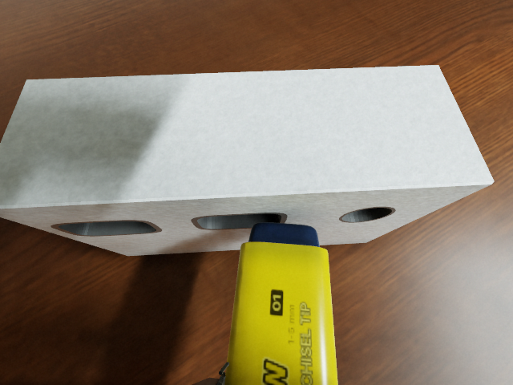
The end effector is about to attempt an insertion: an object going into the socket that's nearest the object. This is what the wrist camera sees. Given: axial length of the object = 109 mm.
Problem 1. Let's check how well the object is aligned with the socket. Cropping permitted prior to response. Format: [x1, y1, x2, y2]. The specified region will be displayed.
[130, 105, 410, 385]
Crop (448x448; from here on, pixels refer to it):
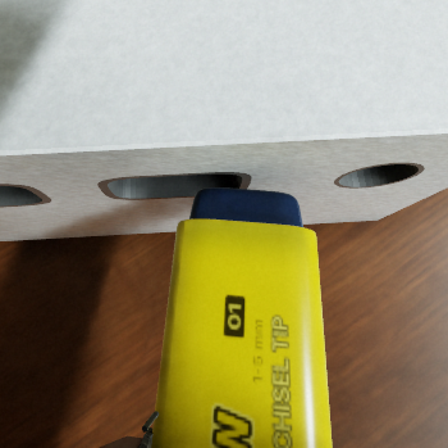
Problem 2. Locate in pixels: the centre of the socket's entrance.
(176,187)
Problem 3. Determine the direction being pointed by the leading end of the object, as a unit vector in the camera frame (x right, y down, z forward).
[0.08, -0.85, 0.52]
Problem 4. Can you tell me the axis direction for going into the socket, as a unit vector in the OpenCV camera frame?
[-0.06, -0.92, 0.39]
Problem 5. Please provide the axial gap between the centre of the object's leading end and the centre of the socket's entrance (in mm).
3.4 mm
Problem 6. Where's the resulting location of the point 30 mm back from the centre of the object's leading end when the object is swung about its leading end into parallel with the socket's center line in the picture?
(264,384)
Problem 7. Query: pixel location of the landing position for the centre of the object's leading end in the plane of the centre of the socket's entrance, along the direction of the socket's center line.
(243,179)
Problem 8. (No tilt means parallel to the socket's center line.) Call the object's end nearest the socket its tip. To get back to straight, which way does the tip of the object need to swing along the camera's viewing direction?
Toward the camera
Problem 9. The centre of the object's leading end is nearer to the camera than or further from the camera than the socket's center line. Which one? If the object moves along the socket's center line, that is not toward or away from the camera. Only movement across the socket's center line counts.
nearer
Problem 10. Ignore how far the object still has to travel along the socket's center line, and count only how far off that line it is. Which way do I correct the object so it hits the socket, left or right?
left
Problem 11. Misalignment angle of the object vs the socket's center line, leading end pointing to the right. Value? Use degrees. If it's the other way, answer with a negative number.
8
